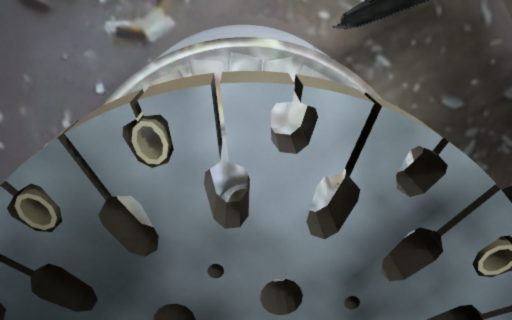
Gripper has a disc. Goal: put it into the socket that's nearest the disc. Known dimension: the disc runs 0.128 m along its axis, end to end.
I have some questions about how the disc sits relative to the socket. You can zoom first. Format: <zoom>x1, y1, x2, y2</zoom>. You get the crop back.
<zoom>150, 120, 330, 300</zoom>
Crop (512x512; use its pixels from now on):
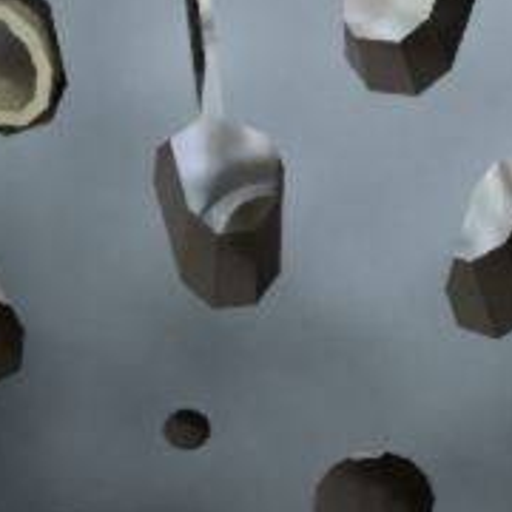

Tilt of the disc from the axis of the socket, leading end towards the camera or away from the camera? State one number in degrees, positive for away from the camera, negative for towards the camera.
-1

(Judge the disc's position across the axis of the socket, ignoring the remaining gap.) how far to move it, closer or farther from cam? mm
farther, 5 mm

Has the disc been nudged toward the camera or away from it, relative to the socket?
Toward it

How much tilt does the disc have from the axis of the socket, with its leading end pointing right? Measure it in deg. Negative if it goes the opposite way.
0

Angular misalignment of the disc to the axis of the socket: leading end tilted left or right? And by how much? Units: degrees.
0°

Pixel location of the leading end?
(270, 240)

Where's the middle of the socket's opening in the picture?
(272, 267)

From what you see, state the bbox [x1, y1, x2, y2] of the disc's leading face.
[220, 193, 320, 285]

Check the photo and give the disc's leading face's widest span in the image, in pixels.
100 px

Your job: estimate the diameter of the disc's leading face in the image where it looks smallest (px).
91 px

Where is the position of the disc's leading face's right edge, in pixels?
(320, 238)

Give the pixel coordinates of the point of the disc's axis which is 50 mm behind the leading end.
(277, 447)

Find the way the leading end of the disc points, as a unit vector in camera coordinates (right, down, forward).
[-0.03, -0.33, 0.94]

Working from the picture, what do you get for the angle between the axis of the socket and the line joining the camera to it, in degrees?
24°

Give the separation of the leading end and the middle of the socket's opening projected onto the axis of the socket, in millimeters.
3 mm

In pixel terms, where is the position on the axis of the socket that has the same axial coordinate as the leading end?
(272, 275)

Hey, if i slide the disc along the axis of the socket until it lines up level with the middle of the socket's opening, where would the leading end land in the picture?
(270, 232)

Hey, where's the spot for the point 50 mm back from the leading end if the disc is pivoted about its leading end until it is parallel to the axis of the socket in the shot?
(276, 439)
